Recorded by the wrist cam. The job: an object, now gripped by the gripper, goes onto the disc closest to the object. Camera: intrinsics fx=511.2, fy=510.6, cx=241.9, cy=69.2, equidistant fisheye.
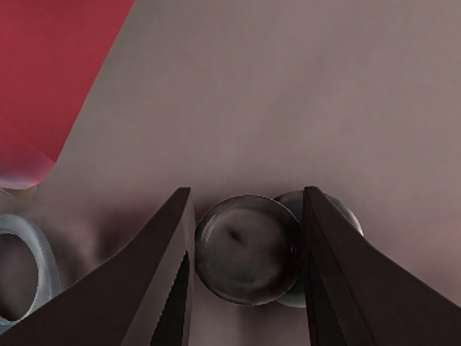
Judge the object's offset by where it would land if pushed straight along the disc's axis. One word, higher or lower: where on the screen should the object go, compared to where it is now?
higher

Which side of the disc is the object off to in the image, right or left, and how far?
Left, 13.3 mm

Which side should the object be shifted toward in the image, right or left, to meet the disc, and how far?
Right, 13.3 mm

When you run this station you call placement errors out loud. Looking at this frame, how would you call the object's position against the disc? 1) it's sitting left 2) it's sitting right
1
